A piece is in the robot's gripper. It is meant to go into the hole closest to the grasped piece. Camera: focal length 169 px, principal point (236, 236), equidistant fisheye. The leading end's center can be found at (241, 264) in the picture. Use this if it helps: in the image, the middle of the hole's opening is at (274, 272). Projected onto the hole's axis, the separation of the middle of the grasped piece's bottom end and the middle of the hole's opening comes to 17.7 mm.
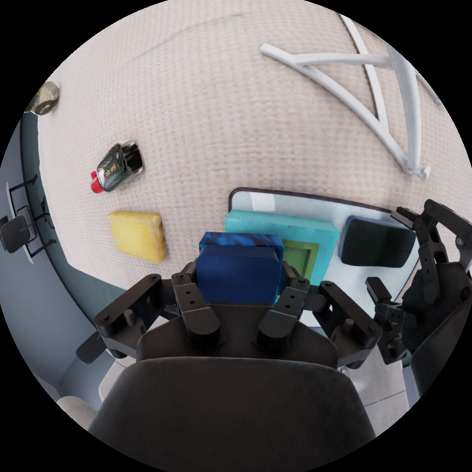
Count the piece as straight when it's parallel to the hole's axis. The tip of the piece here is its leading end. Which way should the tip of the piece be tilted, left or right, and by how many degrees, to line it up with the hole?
Right, 9 degrees

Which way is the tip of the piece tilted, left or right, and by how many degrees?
Left, 9 degrees

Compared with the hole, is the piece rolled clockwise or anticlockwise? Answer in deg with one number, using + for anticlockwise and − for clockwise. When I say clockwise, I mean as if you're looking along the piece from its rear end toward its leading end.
0

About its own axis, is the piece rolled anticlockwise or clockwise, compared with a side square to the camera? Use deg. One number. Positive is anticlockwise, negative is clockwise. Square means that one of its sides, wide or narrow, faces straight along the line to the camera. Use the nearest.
-2

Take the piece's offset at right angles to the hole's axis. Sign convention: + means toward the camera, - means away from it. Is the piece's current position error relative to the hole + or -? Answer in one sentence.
The error is +.

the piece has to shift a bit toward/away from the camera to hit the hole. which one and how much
away, 17.7 mm

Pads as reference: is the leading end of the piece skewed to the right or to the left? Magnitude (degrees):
0°

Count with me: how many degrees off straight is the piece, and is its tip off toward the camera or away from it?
6 degrees, away from the camera.

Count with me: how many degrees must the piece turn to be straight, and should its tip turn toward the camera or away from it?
6 degrees, toward the camera.

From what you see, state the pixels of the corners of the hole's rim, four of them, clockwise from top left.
(243, 240), (313, 249), (297, 297), (240, 290)

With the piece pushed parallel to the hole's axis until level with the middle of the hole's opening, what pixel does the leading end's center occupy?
(244, 254)
